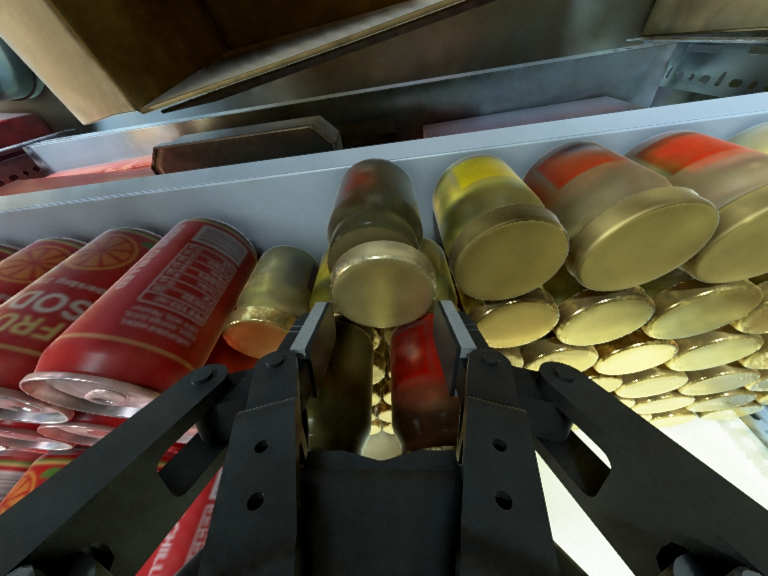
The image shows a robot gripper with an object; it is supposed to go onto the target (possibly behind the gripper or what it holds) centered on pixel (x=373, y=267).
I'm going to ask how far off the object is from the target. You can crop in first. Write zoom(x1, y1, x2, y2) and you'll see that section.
zoom(250, 140, 470, 360)
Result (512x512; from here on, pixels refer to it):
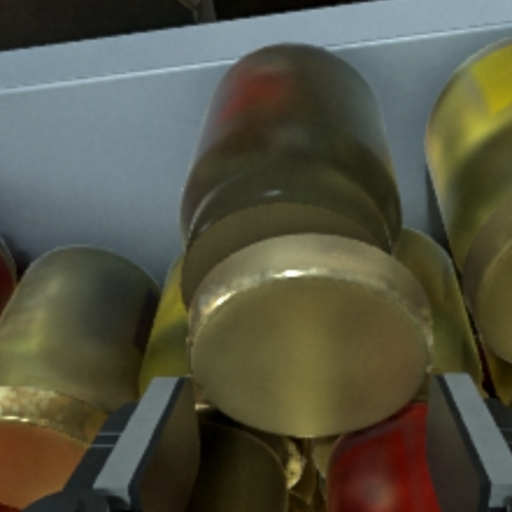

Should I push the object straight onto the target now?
No. Shift the object 5 mm to the left and 10 mm toward the viewer. Then push it straight on.

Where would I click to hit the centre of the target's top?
(288, 296)

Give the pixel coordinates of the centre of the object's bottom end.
(310, 331)

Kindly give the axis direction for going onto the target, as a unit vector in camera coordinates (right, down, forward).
[0.00, -0.72, 0.69]

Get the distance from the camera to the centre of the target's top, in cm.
11.5 cm

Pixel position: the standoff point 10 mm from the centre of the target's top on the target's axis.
(287, 331)

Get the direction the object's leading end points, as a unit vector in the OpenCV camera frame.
[-0.01, -0.72, 0.70]

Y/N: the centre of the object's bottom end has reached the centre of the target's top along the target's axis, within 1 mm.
yes

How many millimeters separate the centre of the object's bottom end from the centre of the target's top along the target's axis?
0 mm

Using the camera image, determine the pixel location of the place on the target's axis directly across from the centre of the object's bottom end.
(288, 297)

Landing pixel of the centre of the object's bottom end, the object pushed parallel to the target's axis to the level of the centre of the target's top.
(310, 330)
